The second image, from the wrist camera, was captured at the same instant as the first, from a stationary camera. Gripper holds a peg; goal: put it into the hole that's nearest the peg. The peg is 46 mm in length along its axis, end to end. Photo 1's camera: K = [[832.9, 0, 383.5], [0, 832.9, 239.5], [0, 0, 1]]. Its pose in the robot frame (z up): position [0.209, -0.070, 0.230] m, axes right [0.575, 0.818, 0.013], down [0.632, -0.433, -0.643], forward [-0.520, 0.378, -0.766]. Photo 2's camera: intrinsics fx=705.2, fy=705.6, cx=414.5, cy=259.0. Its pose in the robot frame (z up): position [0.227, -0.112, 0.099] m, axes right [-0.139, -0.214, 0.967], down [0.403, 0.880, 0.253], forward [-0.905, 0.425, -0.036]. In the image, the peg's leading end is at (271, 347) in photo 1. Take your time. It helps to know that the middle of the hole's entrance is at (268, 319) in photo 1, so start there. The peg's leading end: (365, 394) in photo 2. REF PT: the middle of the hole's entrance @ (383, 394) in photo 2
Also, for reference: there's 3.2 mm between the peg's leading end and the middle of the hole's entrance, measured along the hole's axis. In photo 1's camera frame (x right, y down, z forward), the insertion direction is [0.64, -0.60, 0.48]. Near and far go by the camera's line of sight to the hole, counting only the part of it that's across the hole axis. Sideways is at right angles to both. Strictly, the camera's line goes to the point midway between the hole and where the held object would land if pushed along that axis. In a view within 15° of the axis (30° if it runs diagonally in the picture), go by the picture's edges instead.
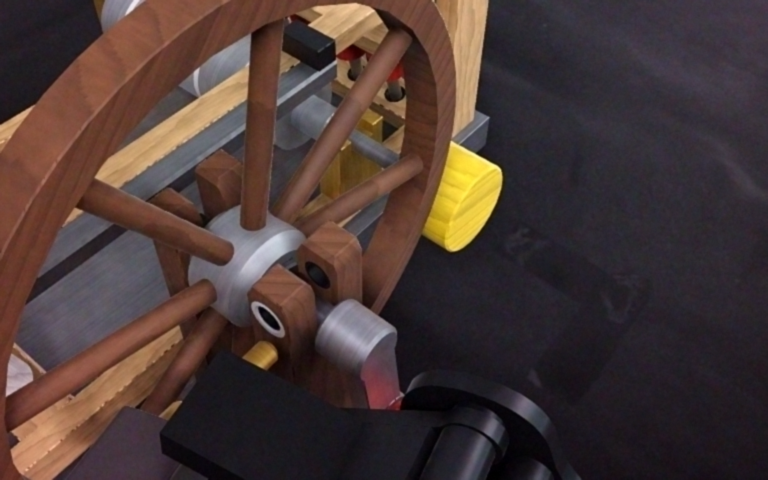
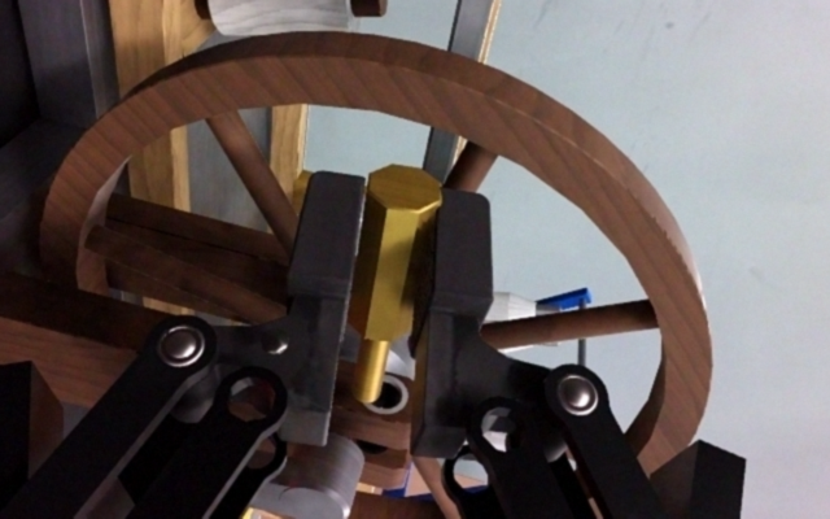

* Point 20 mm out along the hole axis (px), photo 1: (191, 390)
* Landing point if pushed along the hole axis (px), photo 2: (363, 405)
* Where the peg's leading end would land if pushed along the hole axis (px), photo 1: (282, 336)
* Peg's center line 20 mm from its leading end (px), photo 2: (380, 317)

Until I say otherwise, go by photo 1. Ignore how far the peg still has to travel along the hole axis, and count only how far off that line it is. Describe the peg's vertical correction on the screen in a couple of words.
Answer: Move it up

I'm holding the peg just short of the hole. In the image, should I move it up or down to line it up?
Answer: up
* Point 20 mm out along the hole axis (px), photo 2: (397, 318)

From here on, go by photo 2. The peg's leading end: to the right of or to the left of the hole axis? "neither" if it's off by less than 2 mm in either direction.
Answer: Left

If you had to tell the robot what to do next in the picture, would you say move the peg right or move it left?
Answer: I'd say move it right.
